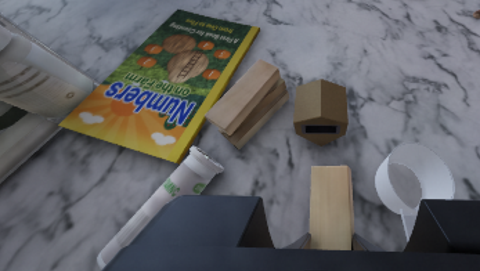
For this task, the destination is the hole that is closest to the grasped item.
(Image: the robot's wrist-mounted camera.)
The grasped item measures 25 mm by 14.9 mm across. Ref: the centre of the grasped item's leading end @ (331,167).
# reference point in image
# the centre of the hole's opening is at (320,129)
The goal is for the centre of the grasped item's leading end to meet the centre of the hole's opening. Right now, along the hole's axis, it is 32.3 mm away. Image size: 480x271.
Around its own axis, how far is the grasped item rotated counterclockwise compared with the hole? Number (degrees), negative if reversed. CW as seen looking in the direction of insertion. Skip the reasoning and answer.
15
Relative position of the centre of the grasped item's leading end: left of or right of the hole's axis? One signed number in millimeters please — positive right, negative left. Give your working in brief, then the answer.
Leading end at (331,167), hole at (320,129)
Gap along the axis ≈ 32.3 mm
Pushed straight in, it lands at (330,123)
Its miss has a component of 10.0 px right
Scale that way ≈ 1.25 px/mm
Offset = 10.0 / 1.25 = 8.0 mm
Final answer: 8.0
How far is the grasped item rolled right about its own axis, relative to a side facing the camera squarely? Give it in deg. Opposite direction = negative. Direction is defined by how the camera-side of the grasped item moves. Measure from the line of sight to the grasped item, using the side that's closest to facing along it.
-12
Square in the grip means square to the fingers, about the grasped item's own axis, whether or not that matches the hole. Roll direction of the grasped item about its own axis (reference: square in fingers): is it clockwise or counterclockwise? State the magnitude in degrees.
counterclockwise, 13°
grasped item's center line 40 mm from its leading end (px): (332,240)
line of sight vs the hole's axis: 69°
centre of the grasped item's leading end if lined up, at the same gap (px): (320,171)
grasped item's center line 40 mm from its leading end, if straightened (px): (332,240)
